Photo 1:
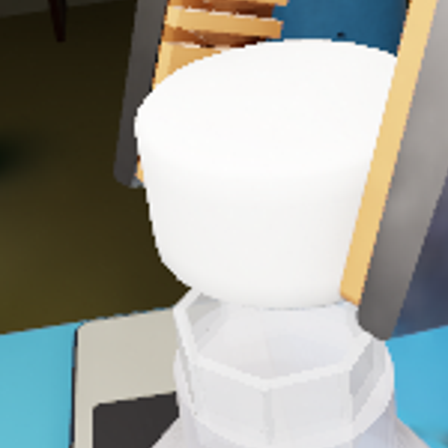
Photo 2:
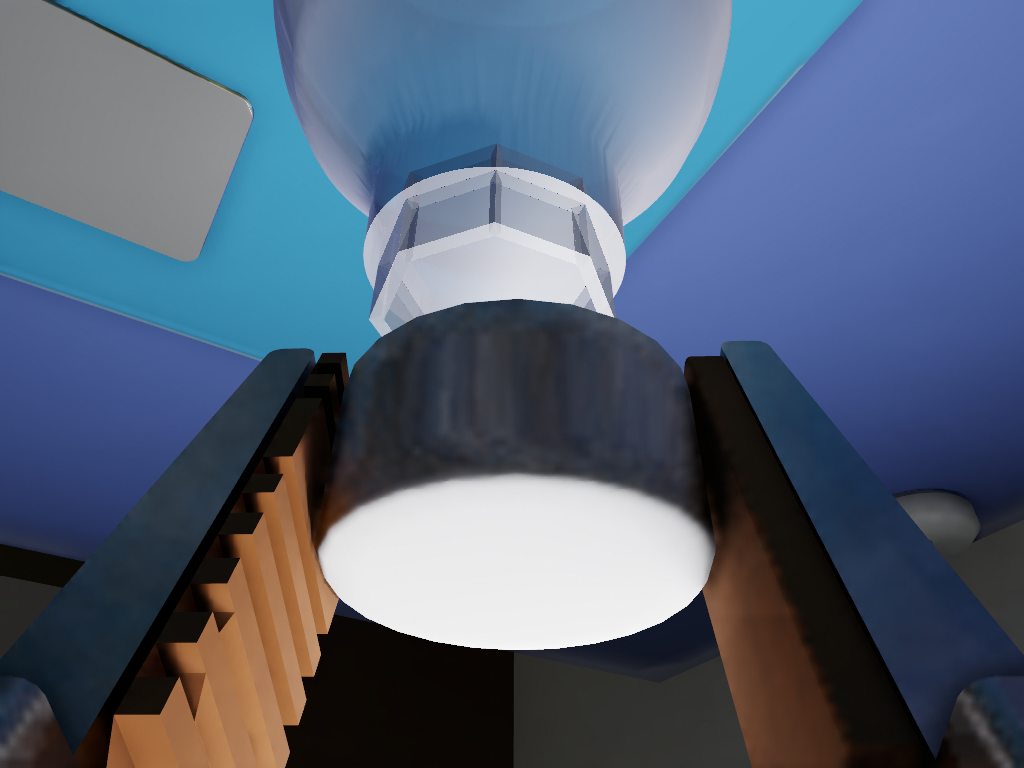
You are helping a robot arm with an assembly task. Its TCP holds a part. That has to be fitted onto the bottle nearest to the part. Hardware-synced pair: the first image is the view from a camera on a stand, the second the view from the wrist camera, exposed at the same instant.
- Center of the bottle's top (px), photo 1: [276, 312]
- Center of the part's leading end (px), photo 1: [293, 226]
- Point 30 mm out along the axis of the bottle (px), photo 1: [254, 79]
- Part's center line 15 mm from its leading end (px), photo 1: [281, 103]
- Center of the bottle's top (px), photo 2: [493, 322]
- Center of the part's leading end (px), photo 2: [516, 412]
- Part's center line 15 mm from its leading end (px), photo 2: [515, 571]
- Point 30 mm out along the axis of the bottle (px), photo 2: [485, 612]
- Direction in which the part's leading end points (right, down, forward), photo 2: [0.01, -0.78, 0.63]
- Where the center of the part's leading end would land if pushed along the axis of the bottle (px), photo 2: [516, 311]
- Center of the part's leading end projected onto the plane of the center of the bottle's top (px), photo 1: [300, 315]
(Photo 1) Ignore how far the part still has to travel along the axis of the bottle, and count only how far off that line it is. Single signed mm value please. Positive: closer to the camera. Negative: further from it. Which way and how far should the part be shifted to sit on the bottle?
-0.8
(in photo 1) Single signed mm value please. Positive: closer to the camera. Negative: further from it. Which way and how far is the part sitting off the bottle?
0.8
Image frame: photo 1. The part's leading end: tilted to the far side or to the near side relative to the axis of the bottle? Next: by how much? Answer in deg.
0°
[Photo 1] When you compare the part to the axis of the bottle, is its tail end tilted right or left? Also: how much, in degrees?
Left, 1°
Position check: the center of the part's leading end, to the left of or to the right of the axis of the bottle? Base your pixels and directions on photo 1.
Right
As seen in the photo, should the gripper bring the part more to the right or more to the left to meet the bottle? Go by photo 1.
It should bring it more to the left.
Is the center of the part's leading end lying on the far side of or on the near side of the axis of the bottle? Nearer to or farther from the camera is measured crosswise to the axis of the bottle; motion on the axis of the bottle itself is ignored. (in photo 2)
Near side
